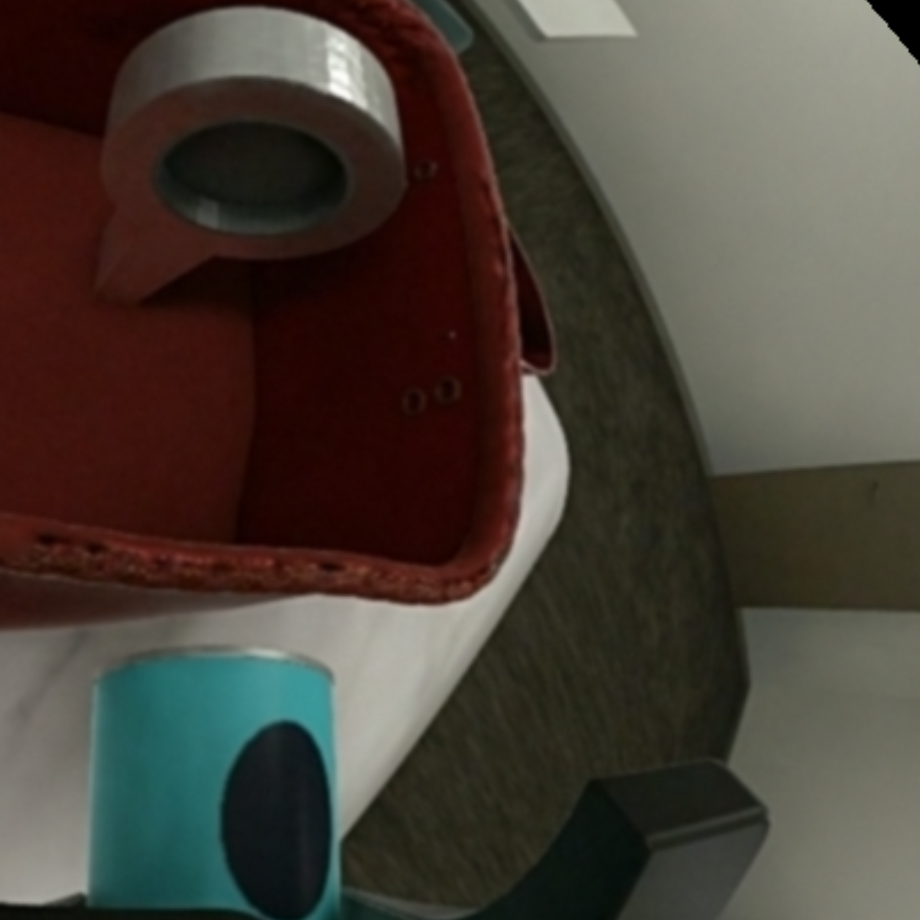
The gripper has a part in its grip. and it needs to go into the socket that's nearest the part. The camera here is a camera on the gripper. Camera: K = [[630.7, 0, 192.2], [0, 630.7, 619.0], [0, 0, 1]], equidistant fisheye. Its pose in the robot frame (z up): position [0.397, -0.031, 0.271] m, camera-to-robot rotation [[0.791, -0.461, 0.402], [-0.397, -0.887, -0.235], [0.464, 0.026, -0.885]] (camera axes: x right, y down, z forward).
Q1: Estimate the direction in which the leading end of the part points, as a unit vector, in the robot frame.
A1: [0.58, 0.74, -0.33]

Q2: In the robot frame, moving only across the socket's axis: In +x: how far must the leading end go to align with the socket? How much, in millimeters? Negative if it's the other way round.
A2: 11.4

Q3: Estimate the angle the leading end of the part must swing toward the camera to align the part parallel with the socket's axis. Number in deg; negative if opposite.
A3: 21

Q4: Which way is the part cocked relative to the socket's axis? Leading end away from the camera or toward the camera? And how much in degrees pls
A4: 21° away

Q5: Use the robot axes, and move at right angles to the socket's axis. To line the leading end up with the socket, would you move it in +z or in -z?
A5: -z

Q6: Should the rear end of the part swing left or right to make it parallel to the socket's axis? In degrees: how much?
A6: 3° left

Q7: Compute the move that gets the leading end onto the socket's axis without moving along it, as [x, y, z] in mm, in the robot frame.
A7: [11.4, -6.6, -10.6]

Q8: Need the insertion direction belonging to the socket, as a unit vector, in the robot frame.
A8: [0.50, 0.87, 0.00]

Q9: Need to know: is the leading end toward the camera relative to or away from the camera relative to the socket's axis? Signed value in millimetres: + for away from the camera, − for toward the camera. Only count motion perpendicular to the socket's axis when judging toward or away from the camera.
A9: -15.9

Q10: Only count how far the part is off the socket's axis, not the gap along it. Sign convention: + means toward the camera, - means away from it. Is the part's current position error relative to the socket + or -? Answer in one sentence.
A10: The error is +.

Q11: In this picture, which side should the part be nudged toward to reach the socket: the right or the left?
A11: It should be nudged toward the right.

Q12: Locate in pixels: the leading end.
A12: x=213, y=682

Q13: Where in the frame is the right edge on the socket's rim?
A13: x=346, y=191

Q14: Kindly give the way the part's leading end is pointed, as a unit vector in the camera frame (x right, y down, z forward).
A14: [0.01, -0.94, 0.35]

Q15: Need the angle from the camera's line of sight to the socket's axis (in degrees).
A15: 50

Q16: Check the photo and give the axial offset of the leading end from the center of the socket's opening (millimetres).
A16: 166.8

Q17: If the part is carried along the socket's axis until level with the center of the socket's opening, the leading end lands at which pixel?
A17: x=235, y=154
